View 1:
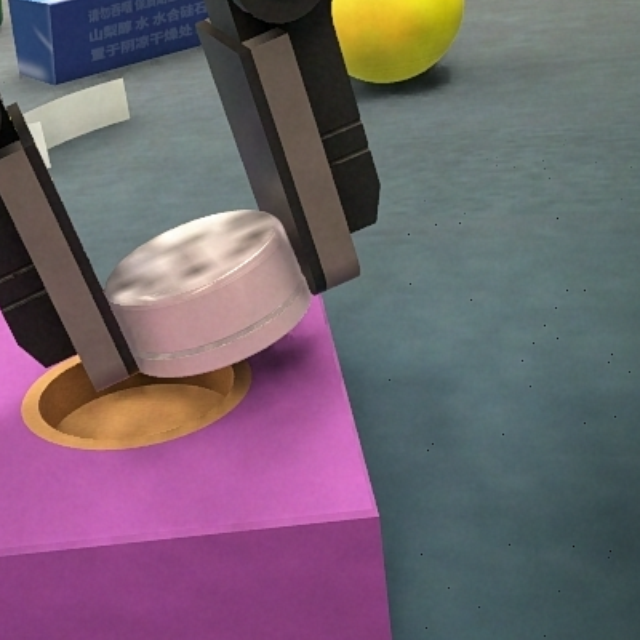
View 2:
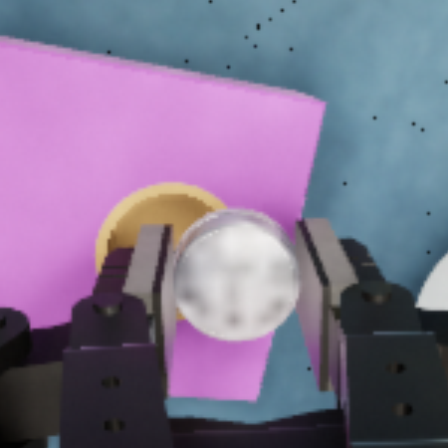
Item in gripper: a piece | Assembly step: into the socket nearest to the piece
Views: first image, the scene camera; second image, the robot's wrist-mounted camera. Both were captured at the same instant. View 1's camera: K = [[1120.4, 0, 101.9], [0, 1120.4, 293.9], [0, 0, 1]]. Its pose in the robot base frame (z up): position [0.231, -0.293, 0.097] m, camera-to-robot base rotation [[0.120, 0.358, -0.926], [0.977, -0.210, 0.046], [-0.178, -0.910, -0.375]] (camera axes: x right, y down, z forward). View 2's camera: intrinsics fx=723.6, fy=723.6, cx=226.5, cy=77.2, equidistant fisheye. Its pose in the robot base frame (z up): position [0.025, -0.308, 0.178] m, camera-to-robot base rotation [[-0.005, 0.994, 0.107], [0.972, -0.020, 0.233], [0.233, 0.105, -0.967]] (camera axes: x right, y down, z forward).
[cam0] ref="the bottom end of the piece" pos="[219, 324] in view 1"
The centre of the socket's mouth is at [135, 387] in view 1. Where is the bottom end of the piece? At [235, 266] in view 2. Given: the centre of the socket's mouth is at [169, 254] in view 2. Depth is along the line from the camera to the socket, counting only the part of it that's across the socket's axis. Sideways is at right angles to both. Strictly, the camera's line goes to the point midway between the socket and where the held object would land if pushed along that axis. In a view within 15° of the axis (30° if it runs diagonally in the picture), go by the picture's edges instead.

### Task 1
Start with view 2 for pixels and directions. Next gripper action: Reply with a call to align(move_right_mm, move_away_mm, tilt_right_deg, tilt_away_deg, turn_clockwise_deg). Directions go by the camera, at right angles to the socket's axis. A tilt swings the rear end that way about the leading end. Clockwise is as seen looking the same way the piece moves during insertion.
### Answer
align(-11.4, -7.4, 10, 8, 0)
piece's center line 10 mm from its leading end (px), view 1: [194, 265]
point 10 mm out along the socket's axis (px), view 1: [123, 327]
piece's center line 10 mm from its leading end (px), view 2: [236, 282]
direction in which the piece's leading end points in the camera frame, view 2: [-0.02, -0.07, 1.00]
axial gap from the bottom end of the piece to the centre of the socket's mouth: 7.7 mm
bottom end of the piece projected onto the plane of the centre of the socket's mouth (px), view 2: [227, 255]
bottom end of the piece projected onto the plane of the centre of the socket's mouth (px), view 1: [226, 371]
